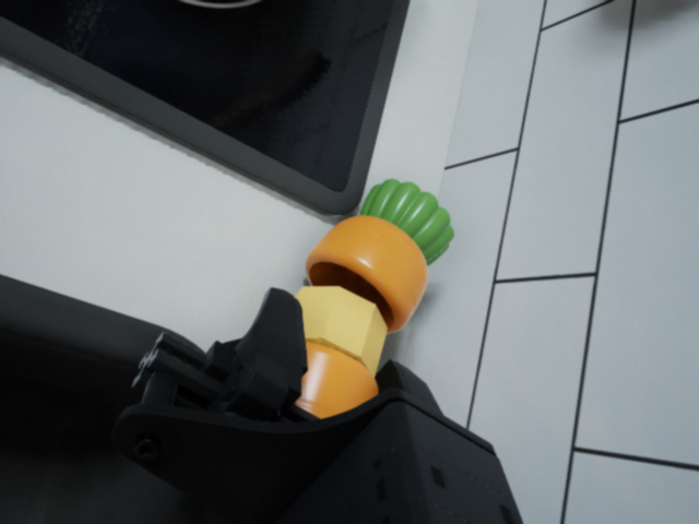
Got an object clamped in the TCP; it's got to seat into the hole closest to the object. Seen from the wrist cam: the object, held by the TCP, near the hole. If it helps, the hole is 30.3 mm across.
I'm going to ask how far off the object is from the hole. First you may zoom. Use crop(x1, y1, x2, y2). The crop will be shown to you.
crop(170, 230, 410, 470)
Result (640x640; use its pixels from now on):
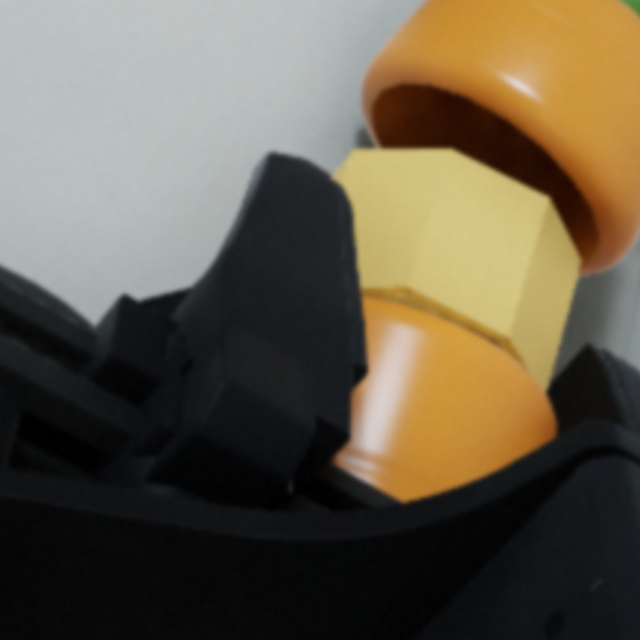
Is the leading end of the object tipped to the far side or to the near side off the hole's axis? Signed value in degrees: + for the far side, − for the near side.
9
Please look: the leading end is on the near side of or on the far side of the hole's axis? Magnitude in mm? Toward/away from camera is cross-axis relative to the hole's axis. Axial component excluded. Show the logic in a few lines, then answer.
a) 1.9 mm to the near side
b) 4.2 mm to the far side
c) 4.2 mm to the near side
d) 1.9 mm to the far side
Leading end at [447, 226], hole at [482, 178]
Gap along the axis ≈ 5.6 mm
Pushed straight in, it lands at [474, 191]
Its miss has a component of 15.5 px to the far side
Scale that way ≈ 3.72 px/mm
Offset = 15.5 / 3.72 = 4.2 mm
Final answer: b
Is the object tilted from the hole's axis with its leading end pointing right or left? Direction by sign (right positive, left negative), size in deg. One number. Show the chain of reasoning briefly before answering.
Leading end at [447, 226]
30 mm back along its center line: [370, 460]
If it were straight, that would be at [292, 433]
The difference has a component of 77.7 px right
At about 9.49 px/mm, that's 77.7 / 9.49 = 8.2 mm
Its tail end leans asin(8.2 / 30) = 16° that way, so its leading end points left
Final answer: -16
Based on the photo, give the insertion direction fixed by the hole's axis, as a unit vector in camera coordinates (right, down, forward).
[0.54, -0.70, 0.47]
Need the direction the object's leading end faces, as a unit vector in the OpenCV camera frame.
[0.26, -0.77, 0.59]
